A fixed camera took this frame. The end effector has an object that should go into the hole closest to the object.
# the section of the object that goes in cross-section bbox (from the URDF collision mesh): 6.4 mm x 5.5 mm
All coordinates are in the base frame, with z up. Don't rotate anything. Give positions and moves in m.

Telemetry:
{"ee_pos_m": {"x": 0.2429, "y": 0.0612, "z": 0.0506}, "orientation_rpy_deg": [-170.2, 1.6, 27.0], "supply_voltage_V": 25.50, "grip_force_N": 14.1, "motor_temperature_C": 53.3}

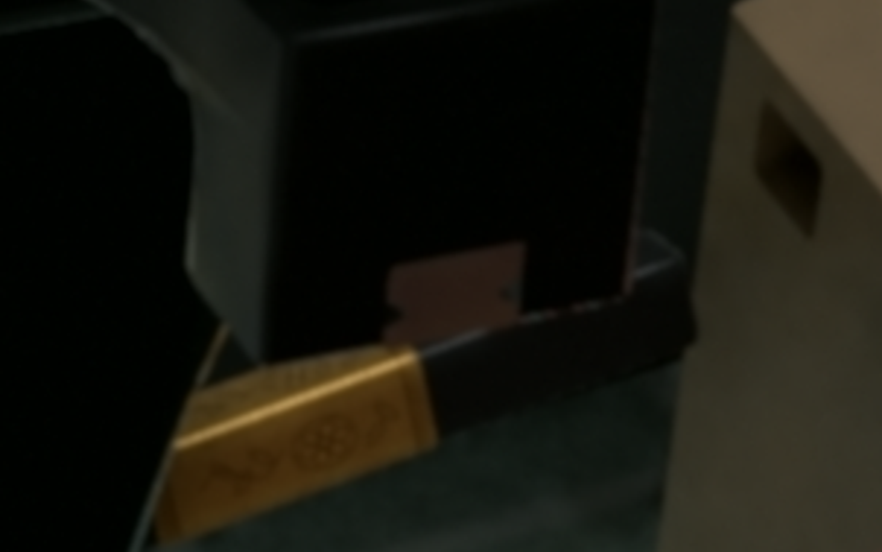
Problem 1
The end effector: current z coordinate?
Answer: 0.0506 m
